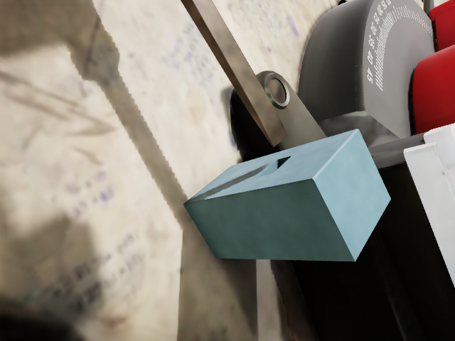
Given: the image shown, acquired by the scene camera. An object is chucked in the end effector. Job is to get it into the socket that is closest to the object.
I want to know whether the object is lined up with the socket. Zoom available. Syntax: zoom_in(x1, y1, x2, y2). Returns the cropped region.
zoom_in(240, 80, 370, 210)
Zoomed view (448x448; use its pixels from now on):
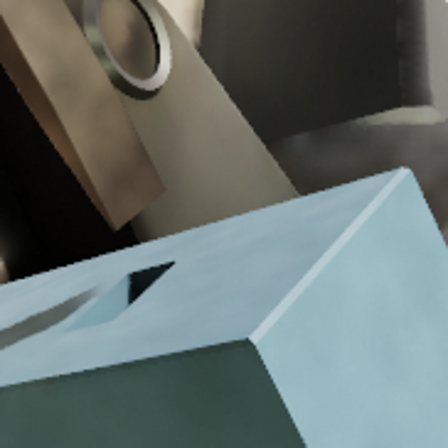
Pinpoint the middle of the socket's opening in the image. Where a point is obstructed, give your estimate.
x=121, y=296
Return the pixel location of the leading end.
x=140, y=210
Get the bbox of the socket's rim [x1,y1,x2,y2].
[61, 259, 178, 333]
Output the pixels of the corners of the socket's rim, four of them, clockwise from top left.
x=61, y=333, x=127, y=273, x=178, y=259, x=113, y=321
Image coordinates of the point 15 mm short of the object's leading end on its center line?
x=73, y=99
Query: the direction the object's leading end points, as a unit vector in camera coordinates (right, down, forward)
[0.53, 0.84, 0.14]
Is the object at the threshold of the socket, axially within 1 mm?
no
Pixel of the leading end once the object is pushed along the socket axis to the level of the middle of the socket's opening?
x=167, y=262
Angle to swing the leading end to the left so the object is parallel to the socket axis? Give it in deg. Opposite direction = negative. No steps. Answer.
3
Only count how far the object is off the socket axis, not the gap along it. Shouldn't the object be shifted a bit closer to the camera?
Yes
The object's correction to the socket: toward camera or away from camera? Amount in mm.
Toward camera, 4 mm.
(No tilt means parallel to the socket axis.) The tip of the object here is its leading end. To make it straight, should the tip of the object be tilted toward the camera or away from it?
The tip should be tilted 3° away from the camera.
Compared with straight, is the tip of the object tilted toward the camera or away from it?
The tip is tilted 3° toward the camera.
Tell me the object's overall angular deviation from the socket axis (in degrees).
5
